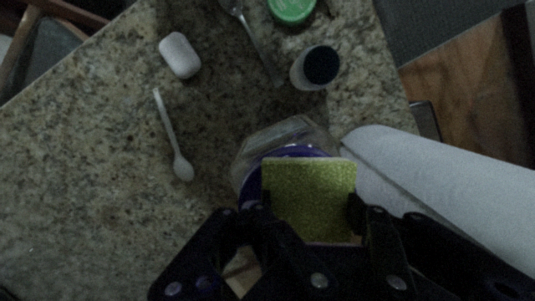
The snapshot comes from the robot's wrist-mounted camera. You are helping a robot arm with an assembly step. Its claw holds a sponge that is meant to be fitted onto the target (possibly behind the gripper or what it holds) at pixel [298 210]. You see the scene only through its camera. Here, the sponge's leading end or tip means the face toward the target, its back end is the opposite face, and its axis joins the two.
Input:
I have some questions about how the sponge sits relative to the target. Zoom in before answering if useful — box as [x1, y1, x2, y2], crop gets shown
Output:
[190, 91, 400, 301]
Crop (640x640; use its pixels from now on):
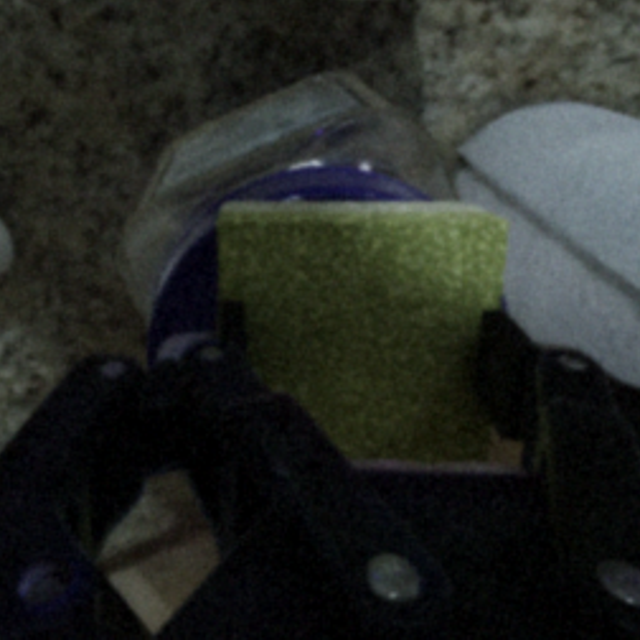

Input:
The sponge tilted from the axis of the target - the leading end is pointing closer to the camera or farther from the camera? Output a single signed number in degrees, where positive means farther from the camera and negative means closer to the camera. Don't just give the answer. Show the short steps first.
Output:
If it were straight, the sponge would be seen about 37° from end-on
It's seen about 32° from end-on
Its back end leans 37 - 32 = 5° closer to the camera, so its leading end points farther from the camera
Final answer: 5

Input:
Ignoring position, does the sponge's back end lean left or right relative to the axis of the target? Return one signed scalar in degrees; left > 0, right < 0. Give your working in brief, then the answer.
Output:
Leading end at (339, 392)
20 mm back along its center line: (351, 435)
If it were straight, that would be at (351, 442)
The difference has a component of 1.7 px right
At about 3.9 px/mm, that's 1.7 / 3.9 = 0.4 mm
Its back end leans asin(0.4 / 20) = 1° that way, so its leading end points left
Final answer: -1

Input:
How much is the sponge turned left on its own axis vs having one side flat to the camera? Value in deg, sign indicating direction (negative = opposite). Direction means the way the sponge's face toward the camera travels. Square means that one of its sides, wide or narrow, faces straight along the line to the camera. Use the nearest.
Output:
-16

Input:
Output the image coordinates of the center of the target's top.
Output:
(329, 365)

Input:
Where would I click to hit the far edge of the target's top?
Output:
(362, 506)

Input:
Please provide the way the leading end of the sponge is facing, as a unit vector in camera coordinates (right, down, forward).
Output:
[0.01, -0.20, 0.98]

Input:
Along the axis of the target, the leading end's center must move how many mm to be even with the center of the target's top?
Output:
12.8 mm

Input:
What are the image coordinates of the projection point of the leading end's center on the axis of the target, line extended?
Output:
(335, 391)

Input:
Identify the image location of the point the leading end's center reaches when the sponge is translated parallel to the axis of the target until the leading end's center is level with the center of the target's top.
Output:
(333, 366)
